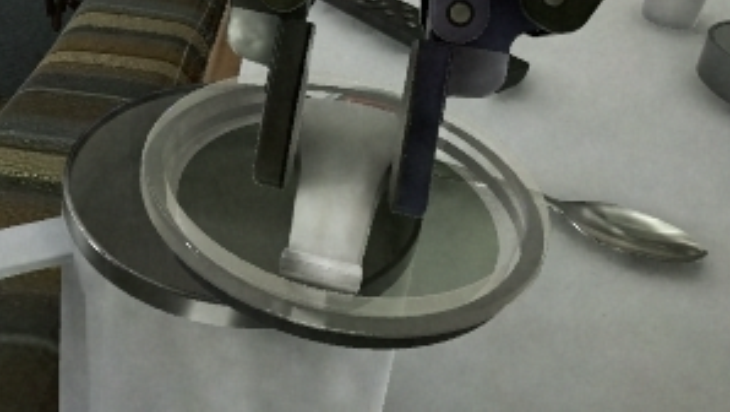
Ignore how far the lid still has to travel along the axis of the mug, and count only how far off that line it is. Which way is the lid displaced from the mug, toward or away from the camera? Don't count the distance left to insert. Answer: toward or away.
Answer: toward
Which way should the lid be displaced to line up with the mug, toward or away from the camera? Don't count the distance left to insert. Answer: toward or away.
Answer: away
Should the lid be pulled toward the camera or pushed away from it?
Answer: pushed
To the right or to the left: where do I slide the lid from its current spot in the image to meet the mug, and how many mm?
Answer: To the left, 22.4 mm
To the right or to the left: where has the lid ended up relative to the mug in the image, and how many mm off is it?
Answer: To the right, 22.4 mm
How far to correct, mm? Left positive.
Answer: 22.4 mm
